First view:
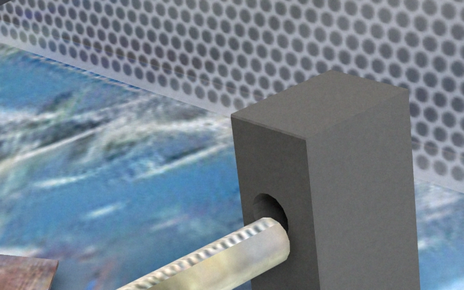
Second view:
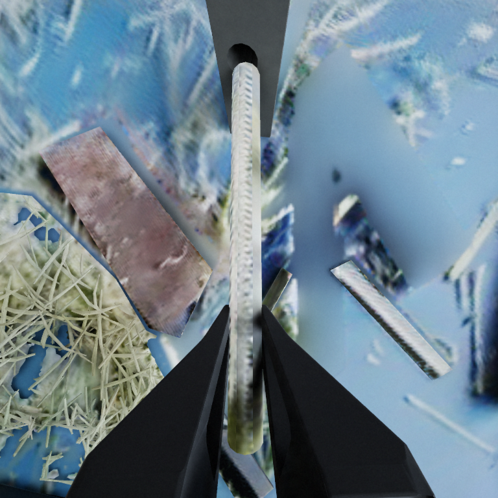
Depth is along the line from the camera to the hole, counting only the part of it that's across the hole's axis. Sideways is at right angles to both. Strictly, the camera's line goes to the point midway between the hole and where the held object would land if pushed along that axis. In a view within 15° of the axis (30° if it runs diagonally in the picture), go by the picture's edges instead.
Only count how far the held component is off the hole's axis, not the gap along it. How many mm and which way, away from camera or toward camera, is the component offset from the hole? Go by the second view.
8 mm away from the camera.
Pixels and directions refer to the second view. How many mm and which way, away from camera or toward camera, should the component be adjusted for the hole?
8 mm toward the camera.
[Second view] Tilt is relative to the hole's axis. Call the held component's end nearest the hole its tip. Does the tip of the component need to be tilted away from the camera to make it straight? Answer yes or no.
no
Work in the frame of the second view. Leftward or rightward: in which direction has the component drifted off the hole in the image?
Rightward
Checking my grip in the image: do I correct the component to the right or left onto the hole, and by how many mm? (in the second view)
Left, 4 mm
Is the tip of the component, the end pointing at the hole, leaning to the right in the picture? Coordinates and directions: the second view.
No
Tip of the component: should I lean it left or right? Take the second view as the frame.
Right.
